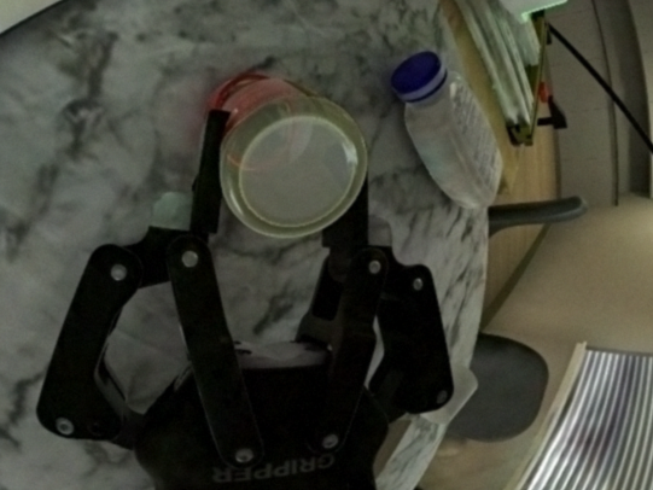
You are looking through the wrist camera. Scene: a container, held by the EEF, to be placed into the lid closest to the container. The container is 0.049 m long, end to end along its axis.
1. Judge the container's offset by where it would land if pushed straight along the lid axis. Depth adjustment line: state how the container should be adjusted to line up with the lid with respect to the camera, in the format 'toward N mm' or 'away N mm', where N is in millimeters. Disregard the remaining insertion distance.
away 5.8 mm

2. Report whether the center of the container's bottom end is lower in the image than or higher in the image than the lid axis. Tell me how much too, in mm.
3.5 mm lower

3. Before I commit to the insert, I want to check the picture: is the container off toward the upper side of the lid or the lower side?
It's off toward the lower side in the picture.

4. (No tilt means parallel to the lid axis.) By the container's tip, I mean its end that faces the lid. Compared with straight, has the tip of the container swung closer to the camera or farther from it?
farther

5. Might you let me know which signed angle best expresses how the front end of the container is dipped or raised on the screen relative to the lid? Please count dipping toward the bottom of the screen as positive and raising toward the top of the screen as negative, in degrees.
-18°

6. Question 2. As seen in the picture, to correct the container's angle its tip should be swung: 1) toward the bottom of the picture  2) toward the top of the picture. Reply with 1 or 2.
1

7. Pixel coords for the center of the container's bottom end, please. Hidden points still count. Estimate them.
[265, 127]

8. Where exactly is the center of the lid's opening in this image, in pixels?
[258, 120]

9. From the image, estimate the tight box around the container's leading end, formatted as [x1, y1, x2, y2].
[216, 78, 312, 172]

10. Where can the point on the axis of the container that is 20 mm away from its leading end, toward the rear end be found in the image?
[276, 143]

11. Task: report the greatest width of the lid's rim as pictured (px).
89

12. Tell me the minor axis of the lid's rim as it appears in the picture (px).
76

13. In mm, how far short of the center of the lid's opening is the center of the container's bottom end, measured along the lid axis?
14.0 mm

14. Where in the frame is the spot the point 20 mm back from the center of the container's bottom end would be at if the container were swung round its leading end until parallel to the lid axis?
[294, 122]

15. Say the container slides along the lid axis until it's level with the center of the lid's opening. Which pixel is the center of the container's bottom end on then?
[249, 130]

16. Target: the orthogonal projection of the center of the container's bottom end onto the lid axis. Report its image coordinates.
[275, 116]

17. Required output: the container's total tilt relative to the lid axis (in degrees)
30
